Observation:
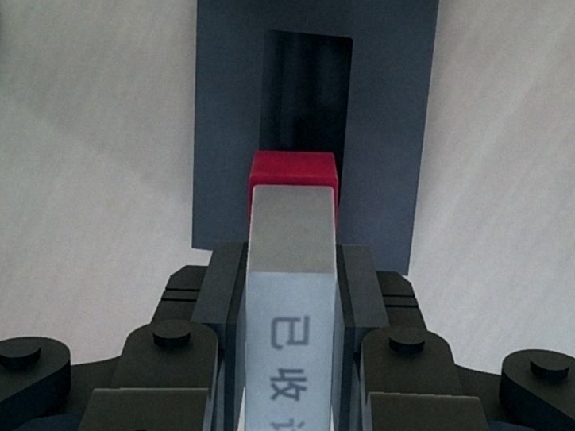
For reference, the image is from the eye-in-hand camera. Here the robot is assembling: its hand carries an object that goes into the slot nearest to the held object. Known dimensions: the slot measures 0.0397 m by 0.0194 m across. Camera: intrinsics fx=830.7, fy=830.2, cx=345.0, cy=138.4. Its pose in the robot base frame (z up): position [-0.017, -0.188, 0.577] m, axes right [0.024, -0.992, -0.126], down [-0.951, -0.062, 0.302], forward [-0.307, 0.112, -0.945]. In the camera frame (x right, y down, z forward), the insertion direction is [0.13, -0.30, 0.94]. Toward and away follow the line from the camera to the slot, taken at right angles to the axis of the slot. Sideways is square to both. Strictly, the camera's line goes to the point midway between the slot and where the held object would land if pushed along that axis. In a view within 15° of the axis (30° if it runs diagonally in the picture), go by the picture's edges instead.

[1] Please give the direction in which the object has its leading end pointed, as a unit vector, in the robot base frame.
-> [-0.08, 0.18, -0.98]
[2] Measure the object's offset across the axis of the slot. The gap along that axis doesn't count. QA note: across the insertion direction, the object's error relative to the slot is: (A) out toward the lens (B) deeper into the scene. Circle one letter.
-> B
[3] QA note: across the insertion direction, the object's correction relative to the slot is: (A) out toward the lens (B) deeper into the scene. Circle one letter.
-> A
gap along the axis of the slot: 6.8 mm
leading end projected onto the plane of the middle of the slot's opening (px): [297, 220]
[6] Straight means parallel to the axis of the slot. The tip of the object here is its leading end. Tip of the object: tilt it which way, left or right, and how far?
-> 7° to the right
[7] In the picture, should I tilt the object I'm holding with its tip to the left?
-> No
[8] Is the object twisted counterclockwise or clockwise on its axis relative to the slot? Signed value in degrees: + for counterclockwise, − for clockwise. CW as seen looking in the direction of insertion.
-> 2
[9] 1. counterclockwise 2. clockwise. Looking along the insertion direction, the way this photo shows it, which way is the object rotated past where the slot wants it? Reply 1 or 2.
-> 1
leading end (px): [292, 231]
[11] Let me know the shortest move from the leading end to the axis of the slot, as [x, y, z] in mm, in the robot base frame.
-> [24.1, -1.0, 0.0]
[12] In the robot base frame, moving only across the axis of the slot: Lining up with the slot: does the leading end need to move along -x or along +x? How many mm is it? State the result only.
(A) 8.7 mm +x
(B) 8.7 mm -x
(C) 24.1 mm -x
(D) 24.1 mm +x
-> D
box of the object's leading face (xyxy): [252, 149, 333, 310]
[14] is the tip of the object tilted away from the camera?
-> yes
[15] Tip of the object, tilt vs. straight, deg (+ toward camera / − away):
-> -9°
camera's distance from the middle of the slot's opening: 18.6 cm
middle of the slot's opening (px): [303, 121]
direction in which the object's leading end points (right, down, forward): [-0.05, -0.23, 0.97]
